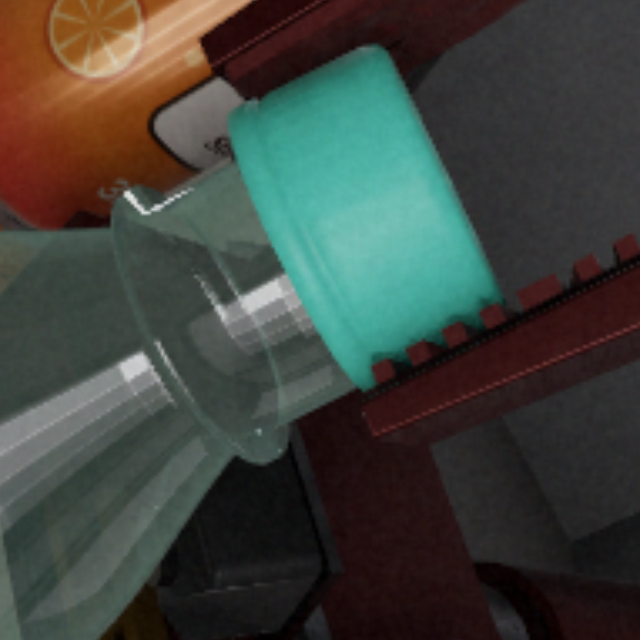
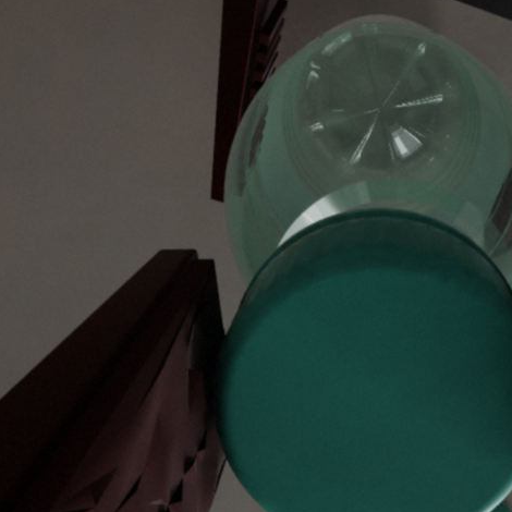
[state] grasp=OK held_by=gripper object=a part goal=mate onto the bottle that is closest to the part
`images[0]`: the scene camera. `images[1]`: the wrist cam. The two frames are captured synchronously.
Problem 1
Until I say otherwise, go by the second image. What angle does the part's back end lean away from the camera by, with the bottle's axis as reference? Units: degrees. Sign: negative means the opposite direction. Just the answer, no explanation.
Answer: -5

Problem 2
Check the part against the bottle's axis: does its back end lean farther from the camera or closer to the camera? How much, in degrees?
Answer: 5° closer

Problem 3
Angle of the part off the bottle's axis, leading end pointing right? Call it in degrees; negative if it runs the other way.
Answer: 0
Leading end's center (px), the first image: (302, 252)
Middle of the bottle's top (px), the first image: (213, 320)
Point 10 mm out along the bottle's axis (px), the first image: (290, 278)
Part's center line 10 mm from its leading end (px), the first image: (386, 210)
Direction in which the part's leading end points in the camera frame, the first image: [-0.89, 0.42, 0.20]
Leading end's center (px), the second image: (380, 350)
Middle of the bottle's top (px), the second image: (393, 306)
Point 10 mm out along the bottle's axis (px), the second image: (395, 339)
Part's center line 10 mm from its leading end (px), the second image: (381, 385)
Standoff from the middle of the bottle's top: 12.4 mm
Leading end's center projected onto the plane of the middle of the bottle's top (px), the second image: (379, 309)
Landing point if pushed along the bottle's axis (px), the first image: (205, 305)

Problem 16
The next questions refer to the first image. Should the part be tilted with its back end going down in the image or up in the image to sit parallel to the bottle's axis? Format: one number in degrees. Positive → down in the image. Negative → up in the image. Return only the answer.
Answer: -2
